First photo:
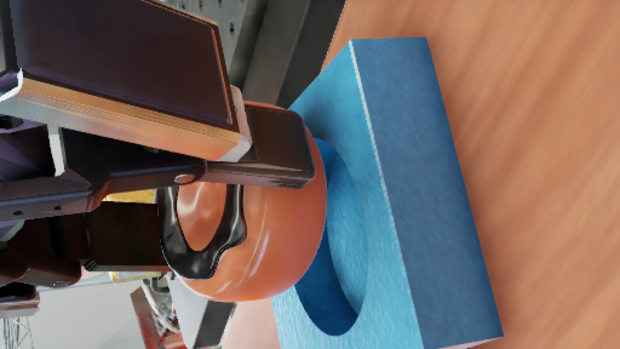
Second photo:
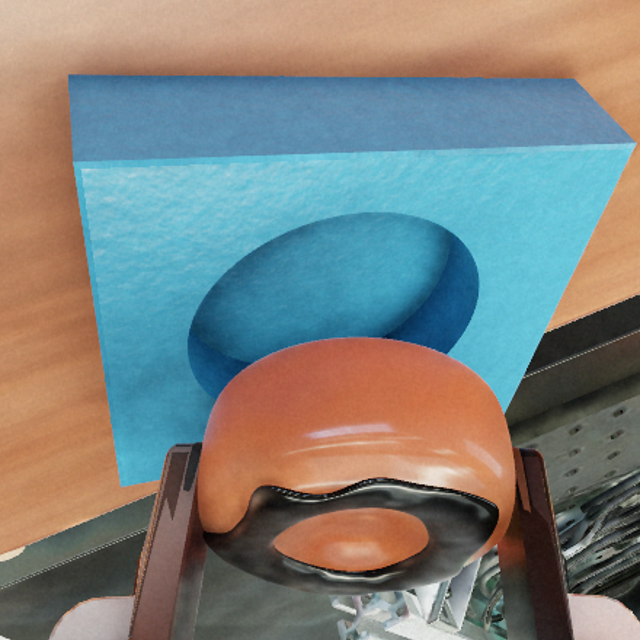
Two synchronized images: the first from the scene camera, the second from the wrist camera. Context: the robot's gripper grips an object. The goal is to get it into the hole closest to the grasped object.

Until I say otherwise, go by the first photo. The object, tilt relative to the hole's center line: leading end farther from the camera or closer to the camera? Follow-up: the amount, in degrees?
farther, 17 degrees
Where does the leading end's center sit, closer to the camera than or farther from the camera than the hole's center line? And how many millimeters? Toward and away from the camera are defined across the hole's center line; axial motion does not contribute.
farther, 4.6 mm
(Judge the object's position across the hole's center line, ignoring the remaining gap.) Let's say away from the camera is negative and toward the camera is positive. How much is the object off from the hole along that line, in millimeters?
-4.6 mm
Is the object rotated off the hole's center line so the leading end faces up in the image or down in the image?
down
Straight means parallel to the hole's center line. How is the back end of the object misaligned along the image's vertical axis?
Tilted up
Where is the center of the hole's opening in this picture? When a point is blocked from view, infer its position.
[321, 237]
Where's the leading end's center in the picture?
[268, 201]
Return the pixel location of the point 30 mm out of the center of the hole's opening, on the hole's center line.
[229, 248]
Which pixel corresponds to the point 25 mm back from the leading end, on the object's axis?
[200, 198]
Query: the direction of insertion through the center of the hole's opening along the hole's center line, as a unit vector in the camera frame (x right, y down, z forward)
[0.91, -0.08, 0.41]
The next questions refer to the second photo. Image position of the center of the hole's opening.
[341, 329]
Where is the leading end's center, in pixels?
[358, 423]
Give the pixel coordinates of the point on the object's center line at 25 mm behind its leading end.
[357, 540]
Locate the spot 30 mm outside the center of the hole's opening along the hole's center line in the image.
[388, 452]
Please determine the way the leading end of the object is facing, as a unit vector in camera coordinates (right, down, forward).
[-0.03, -0.72, 0.70]
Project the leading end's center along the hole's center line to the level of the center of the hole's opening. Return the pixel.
[339, 370]
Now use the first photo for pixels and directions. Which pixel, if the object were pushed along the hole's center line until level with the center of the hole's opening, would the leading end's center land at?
[310, 197]
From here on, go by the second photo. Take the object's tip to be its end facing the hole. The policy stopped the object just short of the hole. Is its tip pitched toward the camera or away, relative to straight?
Its tip is pitched away from the camera.
